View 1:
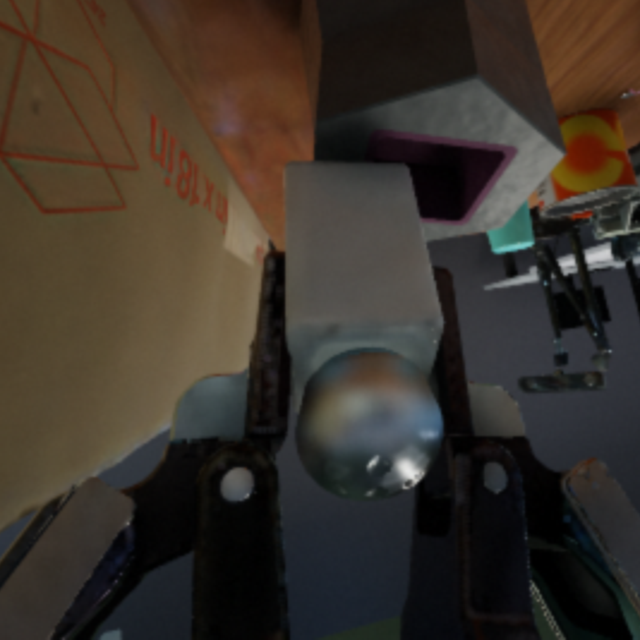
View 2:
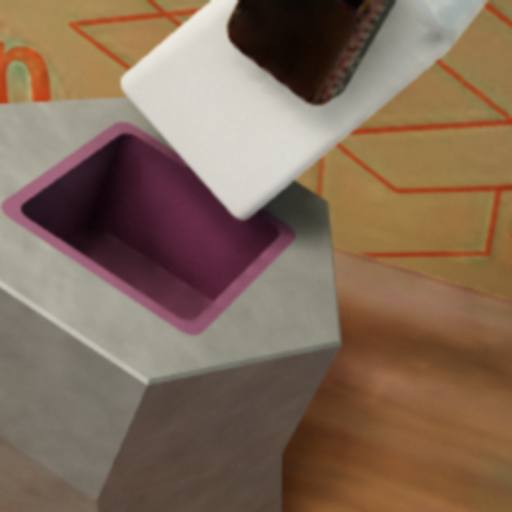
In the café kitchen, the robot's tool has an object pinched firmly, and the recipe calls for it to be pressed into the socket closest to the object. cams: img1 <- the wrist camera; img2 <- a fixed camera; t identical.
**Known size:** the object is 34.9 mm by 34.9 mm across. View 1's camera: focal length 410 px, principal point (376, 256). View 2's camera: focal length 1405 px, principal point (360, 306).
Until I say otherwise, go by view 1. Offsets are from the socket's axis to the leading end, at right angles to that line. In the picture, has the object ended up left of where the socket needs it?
Yes
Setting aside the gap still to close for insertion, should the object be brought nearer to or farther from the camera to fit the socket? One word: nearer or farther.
farther
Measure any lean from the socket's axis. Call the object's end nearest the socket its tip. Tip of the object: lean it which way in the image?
Right
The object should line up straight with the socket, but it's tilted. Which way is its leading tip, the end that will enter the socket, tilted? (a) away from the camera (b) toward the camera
a
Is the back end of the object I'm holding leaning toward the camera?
Yes.
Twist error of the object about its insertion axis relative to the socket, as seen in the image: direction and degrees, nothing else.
counterclockwise 4°
